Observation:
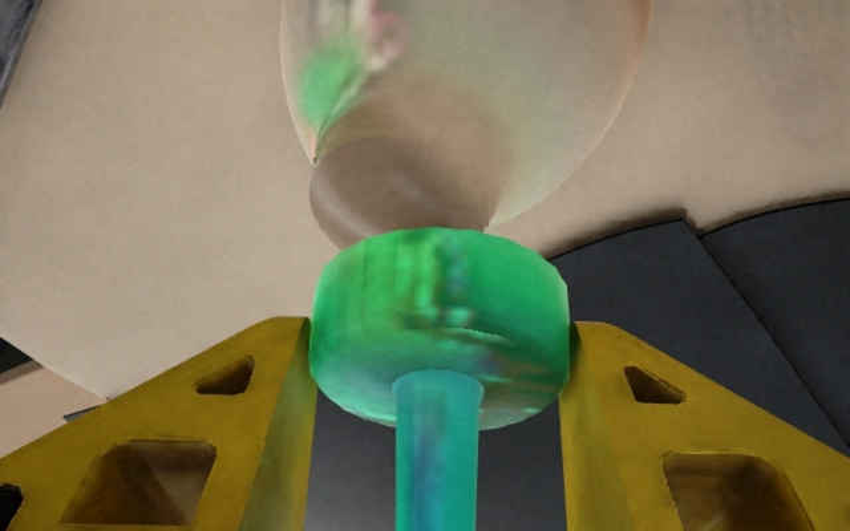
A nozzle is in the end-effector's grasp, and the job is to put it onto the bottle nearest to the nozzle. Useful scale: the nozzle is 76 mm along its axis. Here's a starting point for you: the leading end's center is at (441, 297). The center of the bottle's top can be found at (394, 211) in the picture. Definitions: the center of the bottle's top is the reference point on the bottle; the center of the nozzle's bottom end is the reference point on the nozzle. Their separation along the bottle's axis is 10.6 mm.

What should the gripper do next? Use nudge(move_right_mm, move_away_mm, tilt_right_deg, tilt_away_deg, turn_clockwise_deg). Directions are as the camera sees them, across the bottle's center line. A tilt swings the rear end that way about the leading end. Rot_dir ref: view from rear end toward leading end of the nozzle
nudge(-9.2, -2.0, -12, -10, 0)
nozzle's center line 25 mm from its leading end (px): (434, 489)
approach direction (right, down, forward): [0.21, -0.68, 0.70]
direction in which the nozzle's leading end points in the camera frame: [0.04, -0.83, 0.56]
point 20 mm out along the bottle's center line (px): (355, 319)
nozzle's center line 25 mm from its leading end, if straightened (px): (396, 464)
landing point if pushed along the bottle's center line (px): (456, 242)
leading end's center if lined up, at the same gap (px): (375, 265)
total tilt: 15.1 degrees
